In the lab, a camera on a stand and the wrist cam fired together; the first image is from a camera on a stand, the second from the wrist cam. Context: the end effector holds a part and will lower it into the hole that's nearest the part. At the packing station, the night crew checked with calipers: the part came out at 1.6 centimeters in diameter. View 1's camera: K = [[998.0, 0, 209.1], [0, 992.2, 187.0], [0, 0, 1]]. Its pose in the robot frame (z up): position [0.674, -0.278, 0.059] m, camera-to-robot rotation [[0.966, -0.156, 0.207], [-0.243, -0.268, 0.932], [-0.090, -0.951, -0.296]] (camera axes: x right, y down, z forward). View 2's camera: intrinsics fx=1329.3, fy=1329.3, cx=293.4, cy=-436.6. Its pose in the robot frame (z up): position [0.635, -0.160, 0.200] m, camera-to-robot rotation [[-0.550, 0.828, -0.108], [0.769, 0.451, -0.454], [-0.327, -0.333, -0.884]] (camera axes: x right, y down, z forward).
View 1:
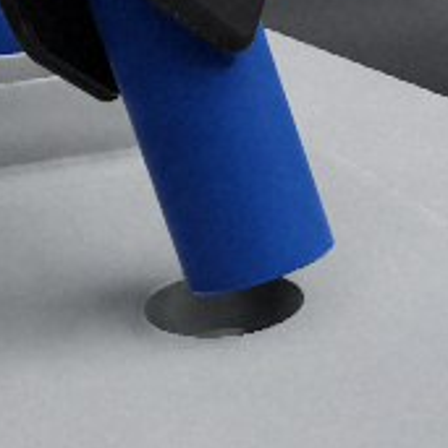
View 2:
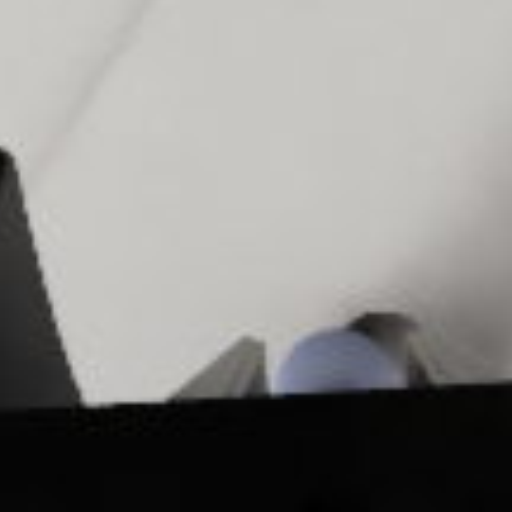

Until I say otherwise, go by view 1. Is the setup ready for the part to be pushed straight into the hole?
No. Swing the part's rear end 14° right and 12° to the near side, pivoting on its leading end. Shift the part 4 mm left and 3 mm to the far side. Then guide it straight in.
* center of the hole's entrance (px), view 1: (223, 300)
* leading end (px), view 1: (262, 269)
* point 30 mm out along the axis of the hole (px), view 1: (197, 26)
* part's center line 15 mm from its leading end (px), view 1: (216, 133)
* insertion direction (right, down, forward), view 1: [0.09, 0.95, 0.30]
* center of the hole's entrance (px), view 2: (387, 390)
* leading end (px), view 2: (337, 401)
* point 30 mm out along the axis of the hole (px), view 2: (312, 451)
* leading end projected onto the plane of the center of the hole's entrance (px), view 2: (347, 393)
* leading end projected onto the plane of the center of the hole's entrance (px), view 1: (266, 308)
